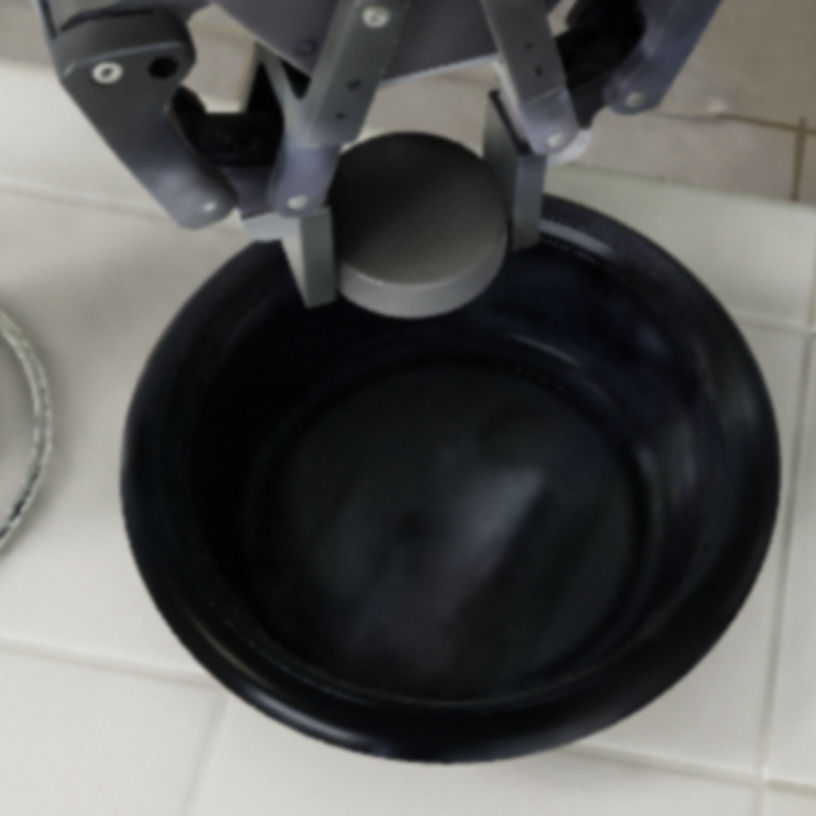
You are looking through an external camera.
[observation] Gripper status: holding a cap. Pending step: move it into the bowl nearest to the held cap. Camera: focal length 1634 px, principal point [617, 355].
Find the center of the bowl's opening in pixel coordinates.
[454, 431]

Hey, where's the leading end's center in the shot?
[410, 238]

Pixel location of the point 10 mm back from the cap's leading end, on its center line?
[410, 213]

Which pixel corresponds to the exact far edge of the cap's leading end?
[411, 162]

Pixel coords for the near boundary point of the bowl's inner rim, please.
[457, 702]

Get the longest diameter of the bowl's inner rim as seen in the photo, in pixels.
564 px

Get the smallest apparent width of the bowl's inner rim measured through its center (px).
493 px

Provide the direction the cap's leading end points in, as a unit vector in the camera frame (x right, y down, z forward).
[-0.10, 0.52, 0.85]

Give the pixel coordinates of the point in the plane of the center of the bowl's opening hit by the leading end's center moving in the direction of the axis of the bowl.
[414, 398]

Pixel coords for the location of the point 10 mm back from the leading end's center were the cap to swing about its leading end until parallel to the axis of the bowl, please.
[410, 213]

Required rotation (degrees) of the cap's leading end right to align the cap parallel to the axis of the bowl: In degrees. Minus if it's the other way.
0

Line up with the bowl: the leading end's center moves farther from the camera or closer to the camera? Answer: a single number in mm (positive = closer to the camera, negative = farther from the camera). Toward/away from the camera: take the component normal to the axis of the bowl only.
11

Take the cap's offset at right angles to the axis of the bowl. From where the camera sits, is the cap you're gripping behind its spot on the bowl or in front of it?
Behind
